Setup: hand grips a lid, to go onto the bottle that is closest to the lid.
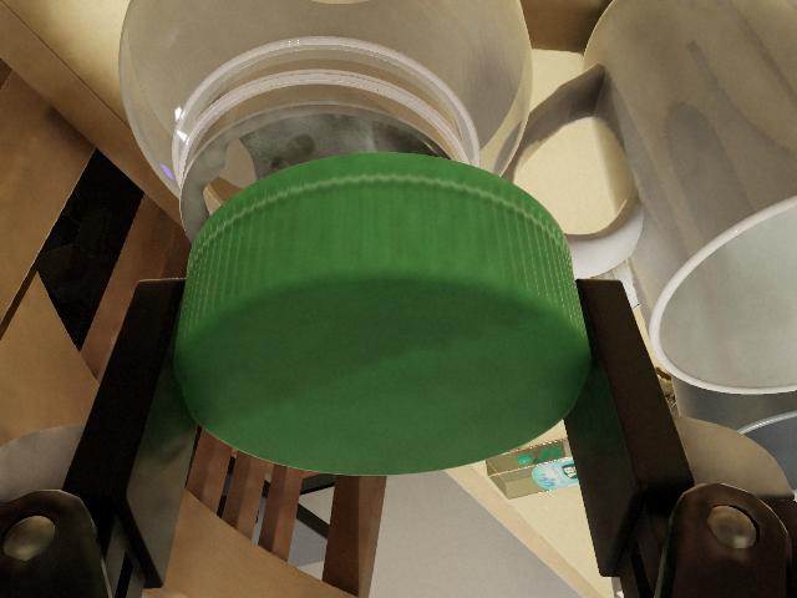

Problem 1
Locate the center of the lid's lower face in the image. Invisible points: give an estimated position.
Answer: x=381, y=289

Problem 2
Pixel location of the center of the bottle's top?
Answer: x=327, y=222

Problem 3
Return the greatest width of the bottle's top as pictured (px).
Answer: 294

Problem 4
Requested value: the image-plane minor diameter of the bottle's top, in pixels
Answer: 209

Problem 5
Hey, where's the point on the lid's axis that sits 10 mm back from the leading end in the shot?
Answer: x=382, y=343

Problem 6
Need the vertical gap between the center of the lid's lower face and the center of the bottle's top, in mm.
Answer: 15.1

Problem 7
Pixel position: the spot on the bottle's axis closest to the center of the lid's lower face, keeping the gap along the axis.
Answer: x=326, y=291

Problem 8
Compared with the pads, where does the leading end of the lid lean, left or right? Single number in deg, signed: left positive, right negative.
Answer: 1

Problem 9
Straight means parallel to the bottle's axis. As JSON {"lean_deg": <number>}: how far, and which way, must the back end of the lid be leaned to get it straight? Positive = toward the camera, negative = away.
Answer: {"lean_deg": 4}

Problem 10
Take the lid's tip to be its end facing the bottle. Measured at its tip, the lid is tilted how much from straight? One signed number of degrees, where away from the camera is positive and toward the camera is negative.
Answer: -4°

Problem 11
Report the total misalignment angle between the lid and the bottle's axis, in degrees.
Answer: 4
